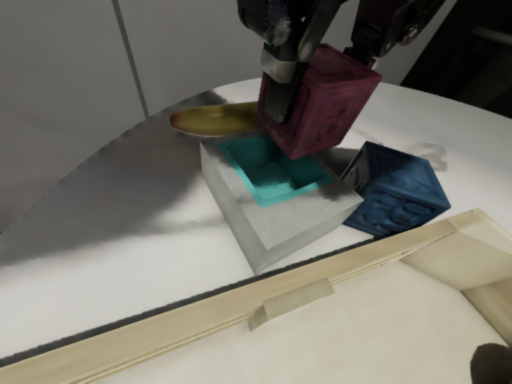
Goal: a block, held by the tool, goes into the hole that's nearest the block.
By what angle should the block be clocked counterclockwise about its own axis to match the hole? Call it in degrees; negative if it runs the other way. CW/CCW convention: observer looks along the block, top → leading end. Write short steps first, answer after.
Across its leading end, its midline runs from (279, 115) to (317, 153)
Matched to the hole, that would run from (279, 115) to (316, 153)
So it's rolled about 1° counterclockwise
Final answer: -1

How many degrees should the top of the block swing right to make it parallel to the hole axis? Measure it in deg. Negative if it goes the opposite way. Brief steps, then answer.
Leading end at (296, 132)
50 mm back along its center line: (322, 65)
If it were straight, that would be at (321, 63)
The difference has a component of 1.3 px right
At about 1.6 px/mm, that's 1.3 / 1.6 = 0.8 mm
Its top leans asin(0.8 / 50) = 1° that way, so its leading end points left
Final answer: -1

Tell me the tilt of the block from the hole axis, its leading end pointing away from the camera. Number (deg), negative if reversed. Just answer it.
4

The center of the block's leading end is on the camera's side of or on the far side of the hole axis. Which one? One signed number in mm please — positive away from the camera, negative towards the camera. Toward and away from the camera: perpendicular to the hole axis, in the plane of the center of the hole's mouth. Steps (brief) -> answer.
Leading end at (296, 132), hole at (275, 161)
Gap along the axis ≈ 9.7 mm
Pushed straight in, it lands at (293, 142)
Its miss has a component of 23.5 px away from the camera
Scale that way ≈ 0.72 px/mm
Offset = 23.5 / 0.72 = 32.6 mm
Final answer: 32.6
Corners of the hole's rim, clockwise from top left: (225, 146), (283, 134), (328, 177), (264, 201)
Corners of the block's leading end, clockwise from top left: (254, 120), (301, 110), (340, 145), (290, 162)
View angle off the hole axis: 52°
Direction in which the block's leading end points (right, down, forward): [-0.16, 0.59, 0.79]
